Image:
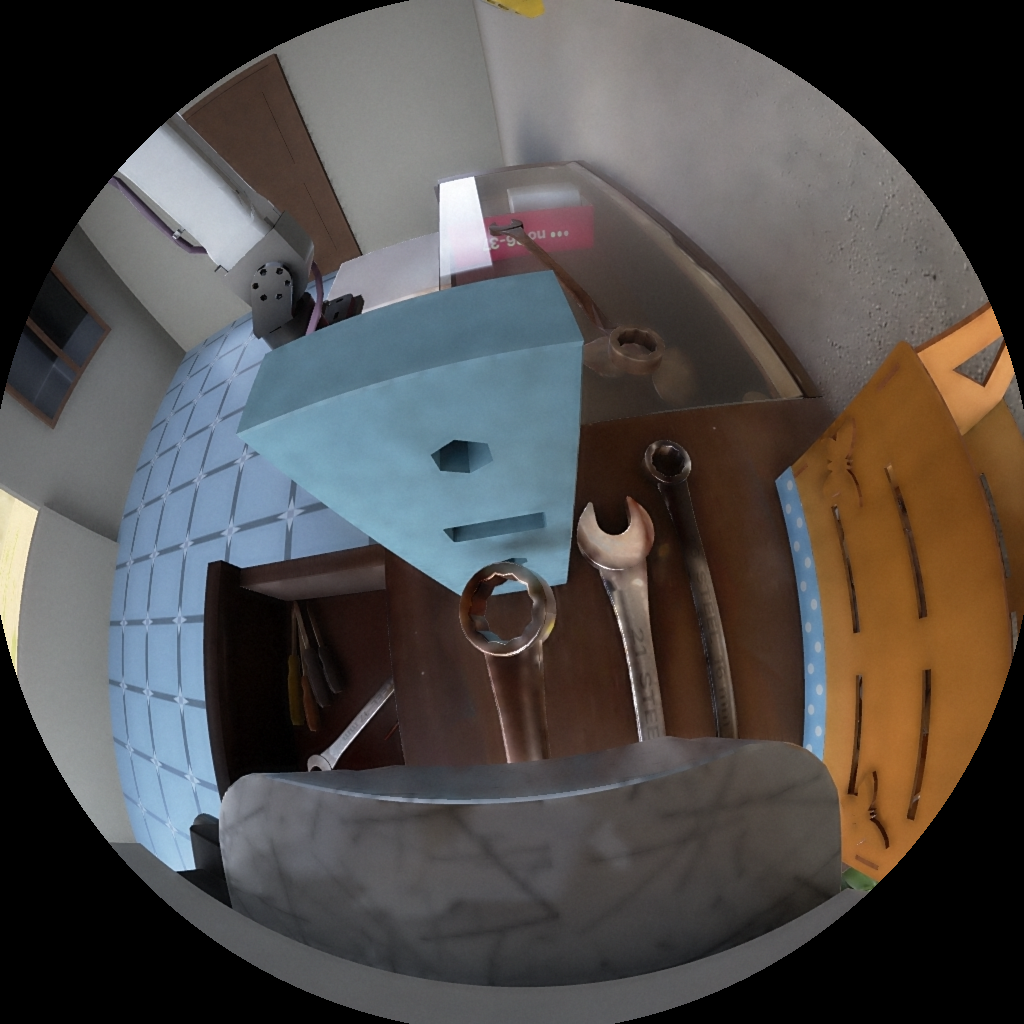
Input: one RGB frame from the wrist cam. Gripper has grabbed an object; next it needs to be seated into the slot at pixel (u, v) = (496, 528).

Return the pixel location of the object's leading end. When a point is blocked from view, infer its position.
(501, 565)
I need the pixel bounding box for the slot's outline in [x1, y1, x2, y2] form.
[442, 511, 547, 542]
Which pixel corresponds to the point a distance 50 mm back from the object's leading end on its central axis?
(522, 718)
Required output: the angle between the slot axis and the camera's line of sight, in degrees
69°
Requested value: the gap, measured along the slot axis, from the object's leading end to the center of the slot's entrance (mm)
8 mm
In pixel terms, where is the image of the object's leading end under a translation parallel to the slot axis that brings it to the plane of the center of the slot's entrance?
(498, 543)
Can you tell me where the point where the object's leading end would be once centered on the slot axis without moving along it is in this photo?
(499, 552)
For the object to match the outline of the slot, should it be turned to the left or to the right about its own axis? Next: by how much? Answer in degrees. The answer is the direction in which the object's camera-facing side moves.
right, 16°
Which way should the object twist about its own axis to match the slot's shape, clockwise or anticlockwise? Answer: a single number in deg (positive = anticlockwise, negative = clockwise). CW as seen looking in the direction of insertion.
-16
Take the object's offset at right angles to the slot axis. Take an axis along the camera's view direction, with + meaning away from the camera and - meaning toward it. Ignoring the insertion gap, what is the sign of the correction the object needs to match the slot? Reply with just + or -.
-
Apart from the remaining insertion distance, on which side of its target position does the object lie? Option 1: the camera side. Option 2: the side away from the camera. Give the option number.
2
